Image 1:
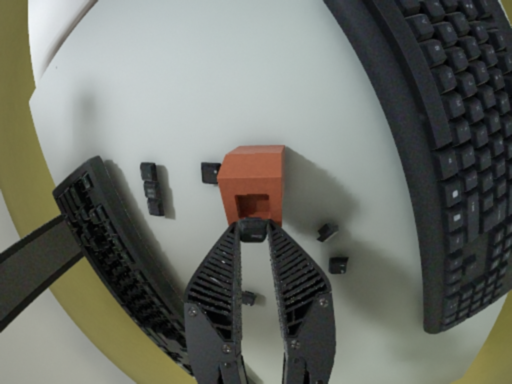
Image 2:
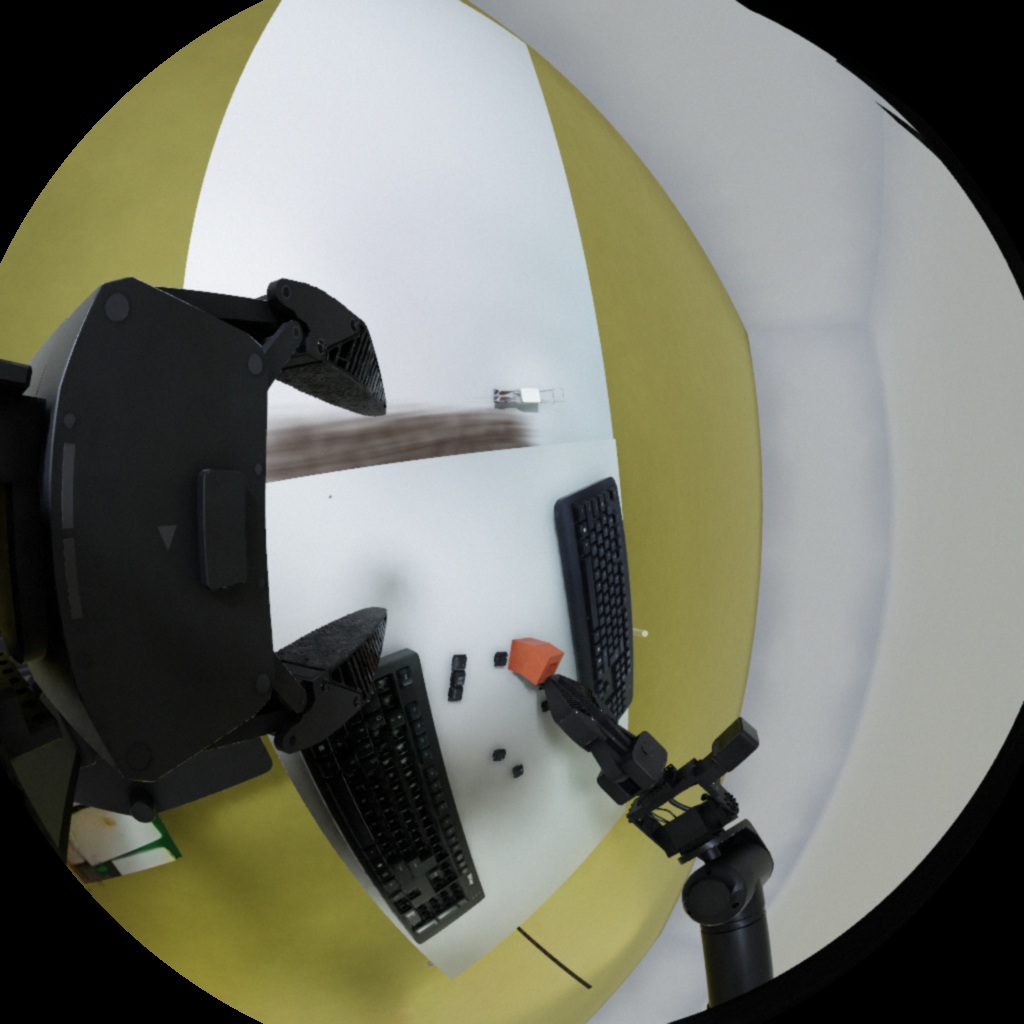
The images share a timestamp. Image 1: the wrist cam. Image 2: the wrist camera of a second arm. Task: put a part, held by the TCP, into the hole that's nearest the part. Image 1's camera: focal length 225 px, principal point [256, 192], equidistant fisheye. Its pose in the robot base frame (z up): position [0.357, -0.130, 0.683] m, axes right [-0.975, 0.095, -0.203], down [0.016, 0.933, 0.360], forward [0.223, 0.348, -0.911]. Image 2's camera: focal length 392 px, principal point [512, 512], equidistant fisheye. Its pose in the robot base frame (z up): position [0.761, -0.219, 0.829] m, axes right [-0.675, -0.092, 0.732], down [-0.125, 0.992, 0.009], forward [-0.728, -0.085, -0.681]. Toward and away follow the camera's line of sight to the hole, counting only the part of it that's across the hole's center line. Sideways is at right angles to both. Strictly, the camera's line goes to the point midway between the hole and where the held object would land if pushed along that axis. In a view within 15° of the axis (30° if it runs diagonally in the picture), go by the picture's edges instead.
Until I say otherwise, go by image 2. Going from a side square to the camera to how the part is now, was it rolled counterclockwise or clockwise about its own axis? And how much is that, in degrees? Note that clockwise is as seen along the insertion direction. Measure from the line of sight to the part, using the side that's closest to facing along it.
Can't tell exactly from this view: somewhere between 6 deg clockwise and 26 deg counterclockwise. I'd look again from closer, or from another side.
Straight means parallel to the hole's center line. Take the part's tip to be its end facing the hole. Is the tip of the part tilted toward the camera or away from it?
toward
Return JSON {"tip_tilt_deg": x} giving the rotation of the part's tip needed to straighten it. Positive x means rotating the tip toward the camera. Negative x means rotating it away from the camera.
{"tip_tilt_deg": -8}
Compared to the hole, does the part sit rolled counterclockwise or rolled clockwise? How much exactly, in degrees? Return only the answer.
Clockwise, 10 deg
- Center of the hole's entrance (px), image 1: [252, 207]
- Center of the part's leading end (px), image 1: [252, 222]
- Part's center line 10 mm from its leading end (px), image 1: [253, 235]
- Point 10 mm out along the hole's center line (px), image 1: [251, 219]
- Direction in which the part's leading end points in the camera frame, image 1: [-0.05, -0.64, 0.77]
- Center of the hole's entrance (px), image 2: [550, 670]
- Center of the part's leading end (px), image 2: [548, 678]
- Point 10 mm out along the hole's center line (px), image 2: [556, 674]
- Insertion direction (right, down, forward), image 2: [-0.71, -0.34, 0.62]
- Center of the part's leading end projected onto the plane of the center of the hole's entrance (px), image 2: [546, 677]
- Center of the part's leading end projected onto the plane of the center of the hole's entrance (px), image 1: [253, 219]
